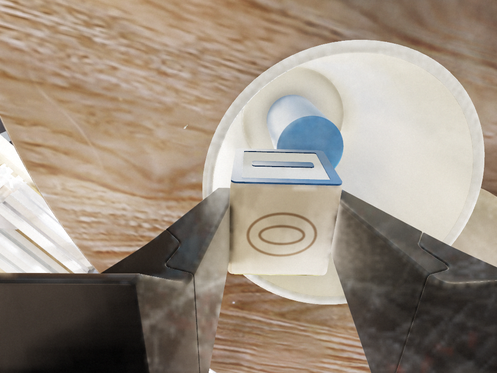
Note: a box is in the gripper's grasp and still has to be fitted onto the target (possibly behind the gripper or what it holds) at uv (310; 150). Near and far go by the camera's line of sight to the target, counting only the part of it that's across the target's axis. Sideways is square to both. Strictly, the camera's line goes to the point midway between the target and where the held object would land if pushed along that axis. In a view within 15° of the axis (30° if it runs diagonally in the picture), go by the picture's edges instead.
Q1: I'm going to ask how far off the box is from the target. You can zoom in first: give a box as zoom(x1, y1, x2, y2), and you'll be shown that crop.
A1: zoom(160, 40, 400, 280)
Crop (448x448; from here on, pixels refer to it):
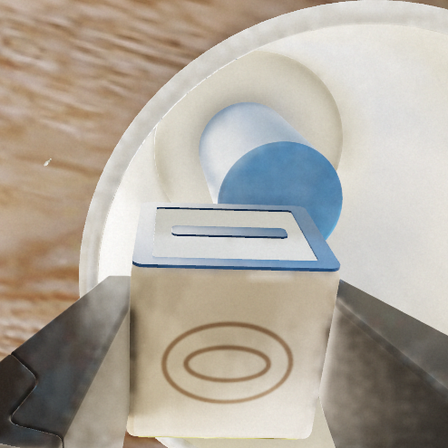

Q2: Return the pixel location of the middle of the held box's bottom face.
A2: [215, 280]

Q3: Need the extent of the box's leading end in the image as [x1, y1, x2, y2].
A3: [135, 198, 304, 352]

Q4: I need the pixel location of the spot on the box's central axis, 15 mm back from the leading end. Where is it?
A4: [223, 320]

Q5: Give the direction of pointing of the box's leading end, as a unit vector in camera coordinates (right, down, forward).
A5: [-0.02, -0.44, 0.90]

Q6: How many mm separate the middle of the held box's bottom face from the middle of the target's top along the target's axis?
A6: 33.4 mm

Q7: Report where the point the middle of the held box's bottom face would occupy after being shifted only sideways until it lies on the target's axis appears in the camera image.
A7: [314, 258]

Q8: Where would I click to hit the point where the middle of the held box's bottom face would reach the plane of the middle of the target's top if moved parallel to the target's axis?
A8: [201, 223]

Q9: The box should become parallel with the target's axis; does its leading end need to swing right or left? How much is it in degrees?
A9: 2 degrees left

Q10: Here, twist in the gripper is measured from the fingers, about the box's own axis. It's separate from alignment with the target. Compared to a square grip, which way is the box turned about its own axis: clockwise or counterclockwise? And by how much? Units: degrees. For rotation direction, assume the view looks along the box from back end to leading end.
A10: 1 degree clockwise

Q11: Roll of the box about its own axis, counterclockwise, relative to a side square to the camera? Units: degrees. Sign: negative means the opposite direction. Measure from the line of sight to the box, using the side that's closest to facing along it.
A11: -14

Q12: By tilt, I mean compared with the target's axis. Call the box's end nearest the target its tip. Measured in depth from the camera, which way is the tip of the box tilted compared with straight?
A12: Toward the camera
